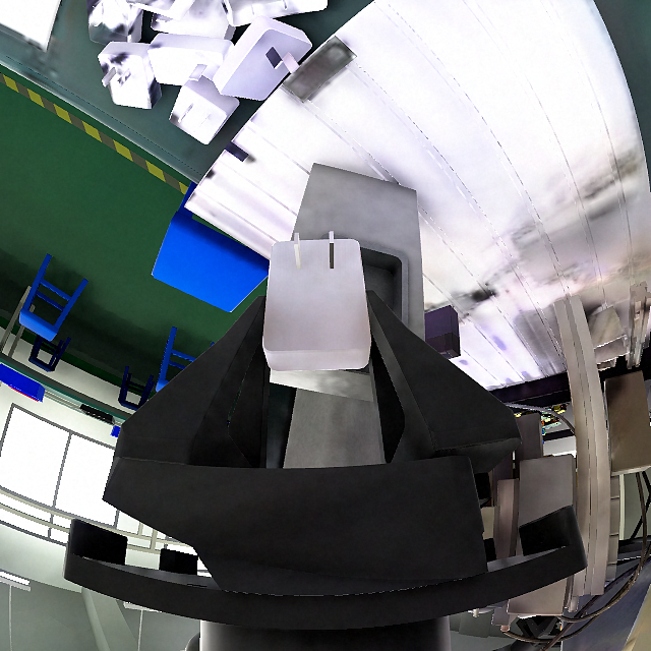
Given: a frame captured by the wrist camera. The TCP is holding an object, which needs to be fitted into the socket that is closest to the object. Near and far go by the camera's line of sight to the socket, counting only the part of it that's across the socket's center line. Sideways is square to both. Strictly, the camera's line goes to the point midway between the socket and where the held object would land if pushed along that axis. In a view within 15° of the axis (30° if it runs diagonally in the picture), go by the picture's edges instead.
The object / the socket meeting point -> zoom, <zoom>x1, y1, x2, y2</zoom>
<zoom>130, 180, 480, 530</zoom>
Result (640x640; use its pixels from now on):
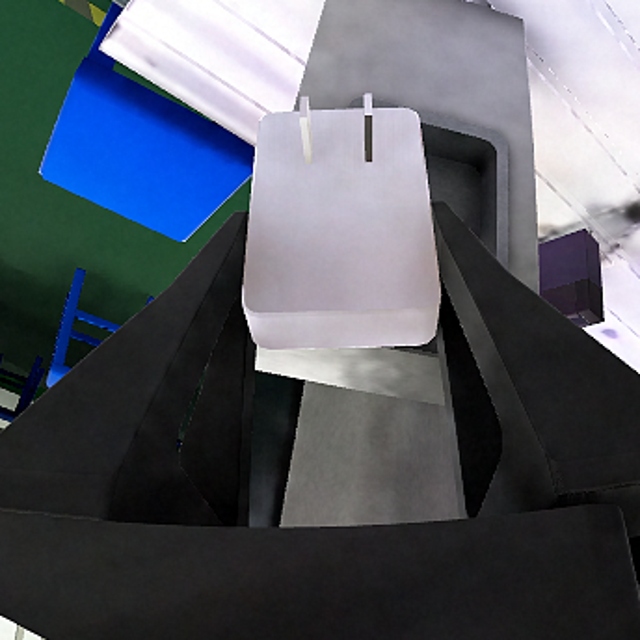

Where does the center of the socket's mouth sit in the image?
[423, 204]

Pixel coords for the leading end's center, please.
[342, 237]

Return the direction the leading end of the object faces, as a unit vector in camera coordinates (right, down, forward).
[0.02, 0.53, 0.85]

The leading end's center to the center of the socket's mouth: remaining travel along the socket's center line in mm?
10.7 mm

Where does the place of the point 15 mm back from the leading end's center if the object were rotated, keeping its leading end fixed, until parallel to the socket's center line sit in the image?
[355, 200]

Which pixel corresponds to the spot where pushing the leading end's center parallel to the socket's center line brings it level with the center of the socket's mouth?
[334, 260]

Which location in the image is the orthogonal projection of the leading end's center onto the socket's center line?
[435, 181]

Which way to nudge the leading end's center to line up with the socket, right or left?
right

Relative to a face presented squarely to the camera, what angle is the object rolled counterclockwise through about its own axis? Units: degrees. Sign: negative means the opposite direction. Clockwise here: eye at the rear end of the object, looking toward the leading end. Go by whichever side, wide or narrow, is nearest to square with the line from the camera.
-2

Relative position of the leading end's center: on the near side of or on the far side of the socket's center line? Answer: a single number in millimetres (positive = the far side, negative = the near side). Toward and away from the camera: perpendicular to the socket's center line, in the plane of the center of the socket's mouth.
-26.0

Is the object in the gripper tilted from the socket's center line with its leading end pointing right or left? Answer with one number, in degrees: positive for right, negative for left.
13

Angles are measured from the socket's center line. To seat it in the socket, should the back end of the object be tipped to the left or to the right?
right

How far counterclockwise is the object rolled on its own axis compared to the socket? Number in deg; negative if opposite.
9

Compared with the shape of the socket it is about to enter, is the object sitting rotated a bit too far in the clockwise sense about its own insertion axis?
No
